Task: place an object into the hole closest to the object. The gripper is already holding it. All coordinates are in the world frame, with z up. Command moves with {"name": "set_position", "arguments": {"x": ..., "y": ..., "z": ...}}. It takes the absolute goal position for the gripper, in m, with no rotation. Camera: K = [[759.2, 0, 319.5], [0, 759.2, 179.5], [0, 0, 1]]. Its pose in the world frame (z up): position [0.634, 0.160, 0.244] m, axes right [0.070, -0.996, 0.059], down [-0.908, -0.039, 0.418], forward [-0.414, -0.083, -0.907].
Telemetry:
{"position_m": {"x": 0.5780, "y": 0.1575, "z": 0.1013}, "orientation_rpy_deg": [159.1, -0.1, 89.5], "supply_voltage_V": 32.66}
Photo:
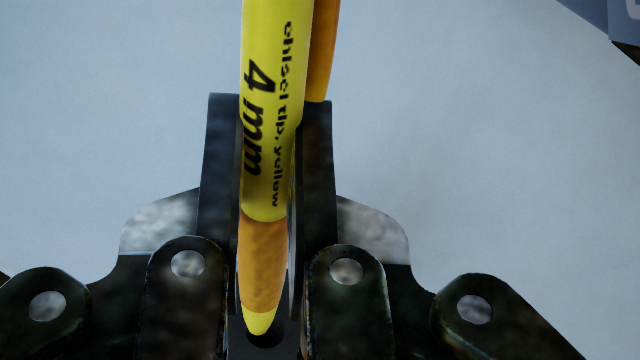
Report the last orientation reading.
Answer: [159.1, -0.1, 89.5]
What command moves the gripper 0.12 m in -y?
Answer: {"name": "set_position", "arguments": {"x": 0.5780, "y": 0.0375, "z": 0.1013}}
